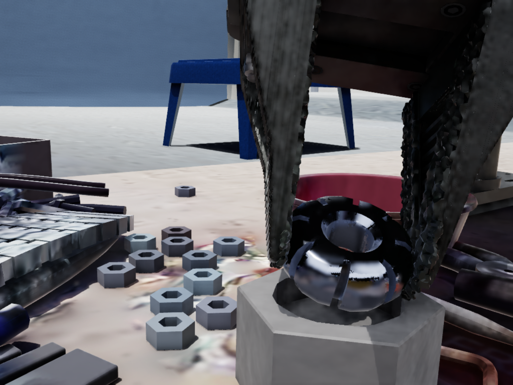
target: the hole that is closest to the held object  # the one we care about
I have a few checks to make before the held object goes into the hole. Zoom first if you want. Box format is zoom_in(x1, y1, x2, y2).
zoom_in(170, 125, 430, 385)
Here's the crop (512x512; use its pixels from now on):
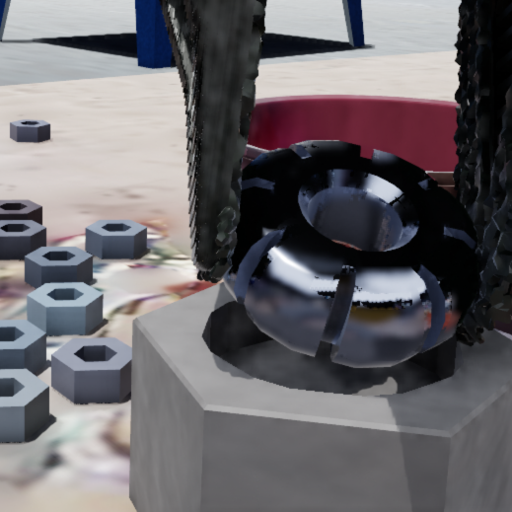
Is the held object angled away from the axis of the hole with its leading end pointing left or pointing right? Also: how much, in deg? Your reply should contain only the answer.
10.3° left
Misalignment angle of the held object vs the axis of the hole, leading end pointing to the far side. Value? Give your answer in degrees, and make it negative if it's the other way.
24.4
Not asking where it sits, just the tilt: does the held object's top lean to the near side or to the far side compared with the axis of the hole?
near side
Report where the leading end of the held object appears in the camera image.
[334, 281]
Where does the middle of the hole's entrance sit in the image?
[330, 336]
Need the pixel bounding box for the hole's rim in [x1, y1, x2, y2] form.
[201, 289, 462, 396]
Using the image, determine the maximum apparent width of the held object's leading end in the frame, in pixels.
234
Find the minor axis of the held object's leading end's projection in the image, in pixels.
156
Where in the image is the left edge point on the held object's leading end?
[221, 256]
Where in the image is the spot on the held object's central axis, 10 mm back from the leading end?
[349, 235]
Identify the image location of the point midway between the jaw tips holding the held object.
[346, 301]
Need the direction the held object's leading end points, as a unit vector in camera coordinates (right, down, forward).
[-0.13, 0.79, 0.60]
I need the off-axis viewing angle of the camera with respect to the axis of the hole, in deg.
67.3
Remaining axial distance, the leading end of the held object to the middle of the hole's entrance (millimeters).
9 mm
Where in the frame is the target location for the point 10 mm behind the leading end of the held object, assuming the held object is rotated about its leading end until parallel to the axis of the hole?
[338, 219]
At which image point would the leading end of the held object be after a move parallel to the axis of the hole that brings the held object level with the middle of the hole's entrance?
[331, 336]
